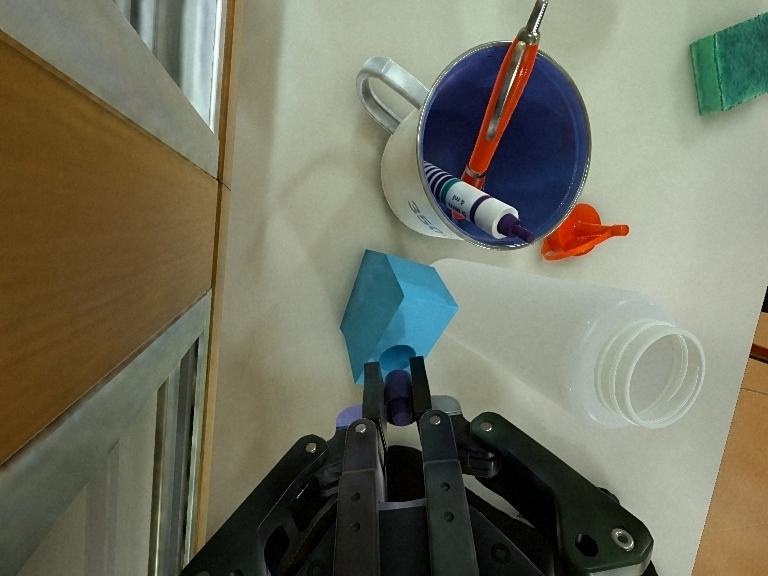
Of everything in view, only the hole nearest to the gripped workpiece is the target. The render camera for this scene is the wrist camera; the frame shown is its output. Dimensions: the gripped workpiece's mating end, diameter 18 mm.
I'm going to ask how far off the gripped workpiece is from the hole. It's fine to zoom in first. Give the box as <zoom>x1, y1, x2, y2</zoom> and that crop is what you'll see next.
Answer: <zoom>320, 320, 470, 470</zoom>
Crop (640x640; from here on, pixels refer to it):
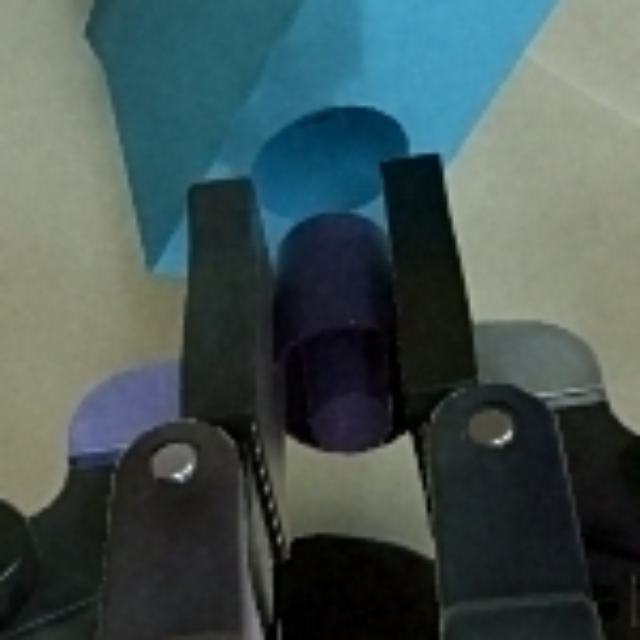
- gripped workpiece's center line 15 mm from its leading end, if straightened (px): [369, 361]
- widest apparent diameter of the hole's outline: 164 px
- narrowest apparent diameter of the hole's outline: 106 px
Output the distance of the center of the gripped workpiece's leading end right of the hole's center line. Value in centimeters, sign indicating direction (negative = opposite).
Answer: -0.33
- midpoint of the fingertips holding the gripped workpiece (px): [331, 238]
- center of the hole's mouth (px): [330, 165]
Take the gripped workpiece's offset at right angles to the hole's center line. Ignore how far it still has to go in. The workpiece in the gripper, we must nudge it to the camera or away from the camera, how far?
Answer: To the camera, 1.8 mm.
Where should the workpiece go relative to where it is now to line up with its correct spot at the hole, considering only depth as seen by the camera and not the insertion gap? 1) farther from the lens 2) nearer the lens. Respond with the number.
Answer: 2
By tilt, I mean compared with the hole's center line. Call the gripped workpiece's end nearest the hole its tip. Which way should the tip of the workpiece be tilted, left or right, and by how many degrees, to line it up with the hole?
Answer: Left, 8 degrees
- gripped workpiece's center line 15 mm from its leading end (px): [343, 342]
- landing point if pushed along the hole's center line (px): [309, 181]
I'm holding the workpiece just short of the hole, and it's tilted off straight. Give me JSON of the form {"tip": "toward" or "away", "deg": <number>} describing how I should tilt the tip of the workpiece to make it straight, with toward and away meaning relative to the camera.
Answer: {"tip": "toward", "deg": 16}
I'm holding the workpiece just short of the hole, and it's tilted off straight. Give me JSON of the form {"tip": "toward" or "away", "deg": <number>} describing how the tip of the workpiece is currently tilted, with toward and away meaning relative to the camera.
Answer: {"tip": "away", "deg": 16}
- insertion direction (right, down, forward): [-0.23, -0.59, 0.77]
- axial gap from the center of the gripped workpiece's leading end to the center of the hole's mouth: 1.32 cm
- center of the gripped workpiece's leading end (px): [335, 260]
